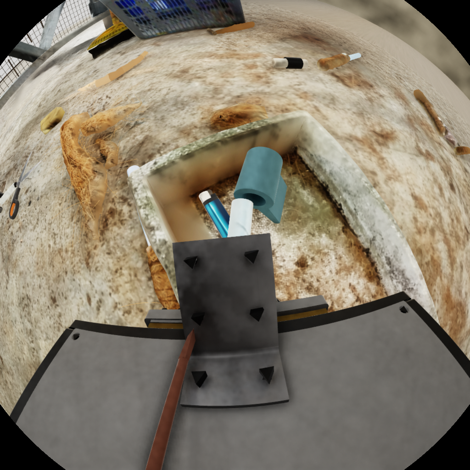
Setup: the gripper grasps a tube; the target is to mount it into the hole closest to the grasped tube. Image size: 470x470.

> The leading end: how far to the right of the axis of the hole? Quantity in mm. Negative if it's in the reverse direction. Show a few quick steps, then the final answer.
Leading end at (242, 203), hole at (253, 199)
Gap along the axis ≈ 4.0 mm
Pushed straight in, it lands at (243, 199)
Its miss has a component of 9.6 px left
Scale that way ≈ 1.15 px/mm
Offset = 9.6 / 1.15 = 8.3 mm
Answer: -8.3
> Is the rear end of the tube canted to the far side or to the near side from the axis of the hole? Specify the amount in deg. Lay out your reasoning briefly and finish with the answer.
If it were straight, the tube would be seen about 65° from end-on
It's seen about 65° from end-on
Its rear end leans 65 - 65 = 0°
Answer: 0°
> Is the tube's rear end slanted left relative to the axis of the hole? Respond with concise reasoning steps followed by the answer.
Leading end at (242, 203)
20 mm back along its center line: (240, 224)
If it were straight, that would be at (236, 223)
The difference has a component of 4.0 px right
At about 1.19 px/mm, that's 4.0 / 1.19 = 3.4 mm
Its rear end leans asin(3.4 / 20) = 10° that way, so its leading end points left
Answer: no
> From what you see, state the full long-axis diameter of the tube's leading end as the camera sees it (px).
22 px
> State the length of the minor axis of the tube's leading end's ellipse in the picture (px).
9 px
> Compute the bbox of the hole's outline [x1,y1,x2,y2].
[241, 193, 265, 205]
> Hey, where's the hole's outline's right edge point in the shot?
(265, 203)
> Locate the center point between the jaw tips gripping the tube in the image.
(235, 260)
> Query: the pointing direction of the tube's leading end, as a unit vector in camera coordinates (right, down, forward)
[0.11, -0.96, 0.26]
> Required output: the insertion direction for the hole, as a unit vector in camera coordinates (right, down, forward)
[0.27, -0.92, 0.27]
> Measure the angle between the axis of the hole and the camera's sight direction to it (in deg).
63°
